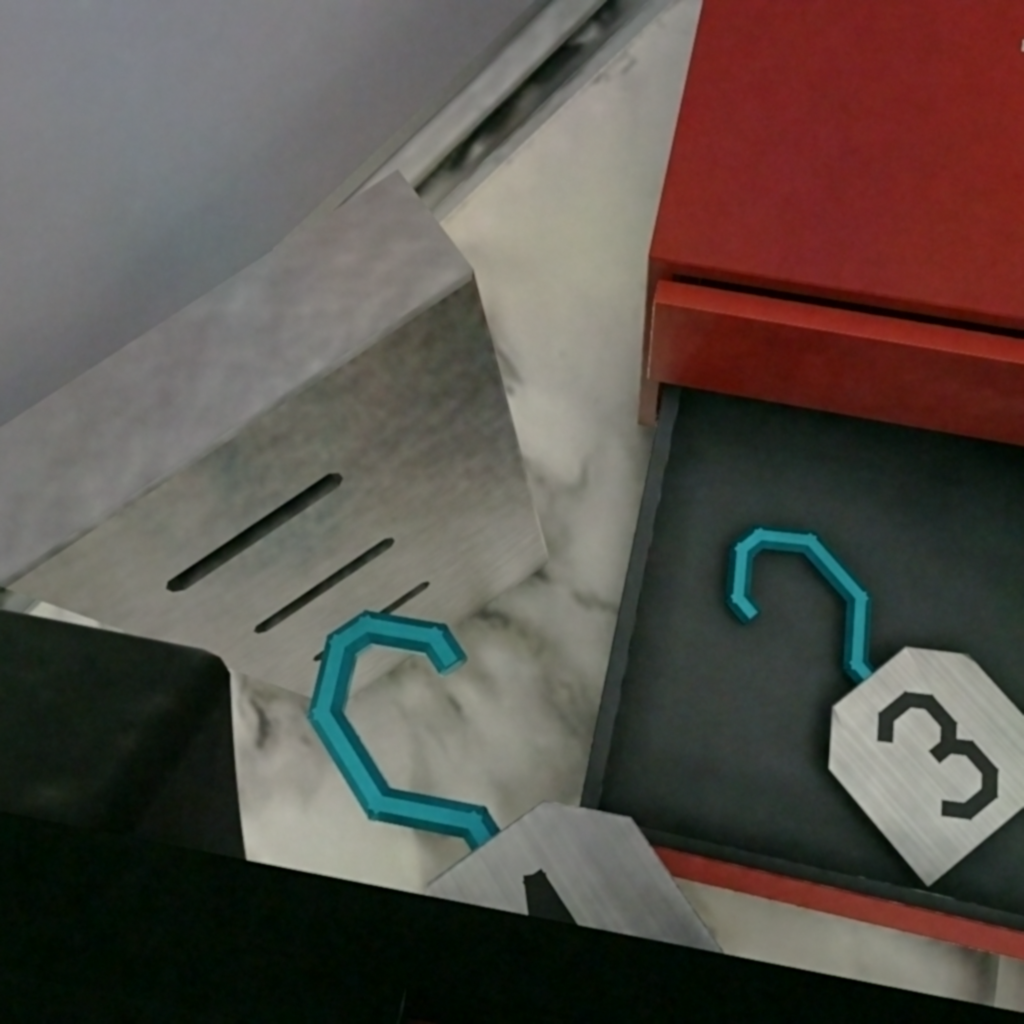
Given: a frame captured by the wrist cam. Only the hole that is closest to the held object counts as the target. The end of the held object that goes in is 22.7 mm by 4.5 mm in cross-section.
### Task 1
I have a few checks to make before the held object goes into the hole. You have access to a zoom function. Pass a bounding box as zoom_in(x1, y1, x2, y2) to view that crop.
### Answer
zoom_in(30, 460, 560, 990)
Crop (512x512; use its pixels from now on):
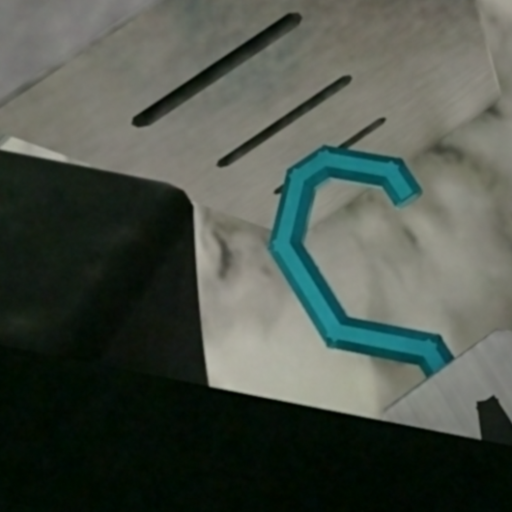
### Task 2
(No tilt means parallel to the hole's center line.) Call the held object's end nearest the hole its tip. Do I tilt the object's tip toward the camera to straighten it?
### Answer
Yes.
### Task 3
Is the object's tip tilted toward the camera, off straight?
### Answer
No.
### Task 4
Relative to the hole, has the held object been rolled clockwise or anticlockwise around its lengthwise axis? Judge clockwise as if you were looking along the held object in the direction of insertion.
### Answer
clockwise
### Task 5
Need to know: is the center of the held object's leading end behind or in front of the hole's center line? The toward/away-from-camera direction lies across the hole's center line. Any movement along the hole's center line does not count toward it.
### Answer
in front
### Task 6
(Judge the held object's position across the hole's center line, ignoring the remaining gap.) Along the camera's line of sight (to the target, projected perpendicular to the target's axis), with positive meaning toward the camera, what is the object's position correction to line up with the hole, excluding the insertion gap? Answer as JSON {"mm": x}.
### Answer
{"mm": -1.6}
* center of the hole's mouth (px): [285, 121]
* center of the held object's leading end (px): [306, 158]
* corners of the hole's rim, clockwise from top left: [212, 164], [347, 72], [354, 80], [223, 169]
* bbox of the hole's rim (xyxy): [212, 72, 354, 169]
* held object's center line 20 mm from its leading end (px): [380, 273]
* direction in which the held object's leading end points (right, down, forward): [-0.56, -0.77, 0.30]
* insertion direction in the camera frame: [-0.56, -0.79, 0.26]
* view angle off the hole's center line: 72.8°
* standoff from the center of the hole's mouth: 6.9 mm
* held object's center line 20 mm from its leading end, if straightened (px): [381, 274]
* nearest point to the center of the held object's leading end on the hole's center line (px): [309, 159]
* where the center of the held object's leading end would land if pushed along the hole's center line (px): [281, 119]
